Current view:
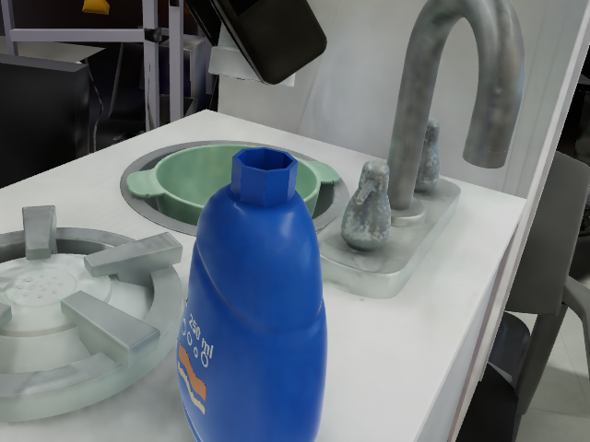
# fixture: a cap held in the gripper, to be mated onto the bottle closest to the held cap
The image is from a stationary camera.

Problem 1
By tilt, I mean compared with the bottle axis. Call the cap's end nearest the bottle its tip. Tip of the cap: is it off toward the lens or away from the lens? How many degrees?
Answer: Toward the lens, 16°

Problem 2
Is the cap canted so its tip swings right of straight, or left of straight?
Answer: Left

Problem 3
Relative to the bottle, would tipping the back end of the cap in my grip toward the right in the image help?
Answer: No

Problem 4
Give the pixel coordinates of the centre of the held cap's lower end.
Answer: [251, 80]

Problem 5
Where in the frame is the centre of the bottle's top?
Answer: [265, 159]

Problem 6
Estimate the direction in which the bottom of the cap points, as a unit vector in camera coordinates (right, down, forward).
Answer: [-0.15, 0.97, 0.21]

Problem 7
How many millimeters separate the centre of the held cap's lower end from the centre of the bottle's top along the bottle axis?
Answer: 22.9 mm

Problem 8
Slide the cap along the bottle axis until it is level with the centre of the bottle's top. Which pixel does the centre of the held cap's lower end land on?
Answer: [246, 153]
